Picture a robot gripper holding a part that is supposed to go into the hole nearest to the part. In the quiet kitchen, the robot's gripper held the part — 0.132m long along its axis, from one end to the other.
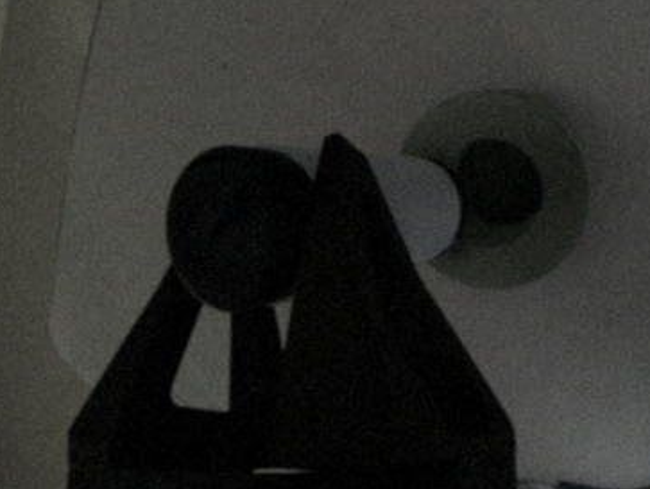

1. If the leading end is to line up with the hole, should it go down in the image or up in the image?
up
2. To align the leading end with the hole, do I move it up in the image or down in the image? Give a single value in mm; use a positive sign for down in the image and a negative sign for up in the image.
-9.1
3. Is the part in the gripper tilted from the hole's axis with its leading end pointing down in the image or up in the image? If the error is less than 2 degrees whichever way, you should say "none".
down
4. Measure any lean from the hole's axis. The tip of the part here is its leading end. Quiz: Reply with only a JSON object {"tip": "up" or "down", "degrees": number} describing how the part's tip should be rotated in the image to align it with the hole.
{"tip": "up", "degrees": 9.8}
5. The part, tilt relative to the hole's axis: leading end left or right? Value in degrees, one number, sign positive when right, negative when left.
+2.2
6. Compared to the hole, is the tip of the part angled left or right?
Right.
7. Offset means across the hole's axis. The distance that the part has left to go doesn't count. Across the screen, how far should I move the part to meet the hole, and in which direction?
27.6 mm to the right
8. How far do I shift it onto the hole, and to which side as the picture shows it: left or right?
27.6 mm to the right
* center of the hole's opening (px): [487, 193]
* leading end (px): [419, 209]
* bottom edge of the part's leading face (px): [413, 261]
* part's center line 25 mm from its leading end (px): [396, 212]
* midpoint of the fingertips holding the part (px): [284, 171]
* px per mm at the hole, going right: 2.4
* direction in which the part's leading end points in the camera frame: [0.53, -0.04, 0.85]
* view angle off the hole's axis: 16.4 degrees
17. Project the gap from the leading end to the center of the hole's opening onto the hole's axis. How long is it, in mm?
Unclear at this size: roughly 0 to 19 mm. A closer look would settle it.
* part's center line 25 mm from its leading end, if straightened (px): [397, 224]
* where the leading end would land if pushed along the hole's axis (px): [422, 207]
